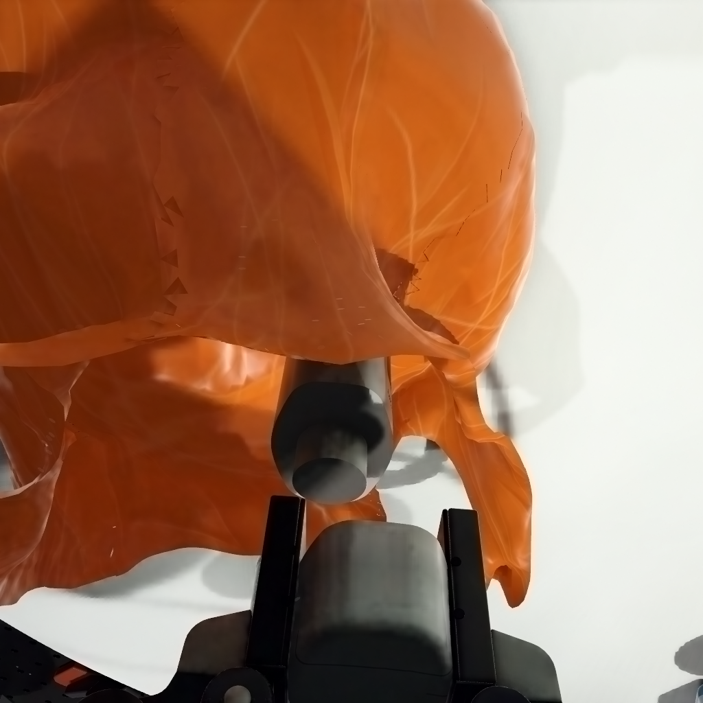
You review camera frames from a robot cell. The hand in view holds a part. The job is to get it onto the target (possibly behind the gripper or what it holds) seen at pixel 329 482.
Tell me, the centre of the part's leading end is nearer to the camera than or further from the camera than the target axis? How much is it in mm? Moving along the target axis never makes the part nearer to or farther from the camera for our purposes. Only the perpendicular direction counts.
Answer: Nearer, 7.4 mm

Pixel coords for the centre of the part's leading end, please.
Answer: (371, 587)

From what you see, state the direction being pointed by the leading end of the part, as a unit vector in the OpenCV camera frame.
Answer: [0.05, -0.65, 0.76]

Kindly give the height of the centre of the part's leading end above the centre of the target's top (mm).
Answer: 32.3 mm

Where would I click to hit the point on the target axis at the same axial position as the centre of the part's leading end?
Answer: (320, 604)

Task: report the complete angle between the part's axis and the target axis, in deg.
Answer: 0.7 degrees
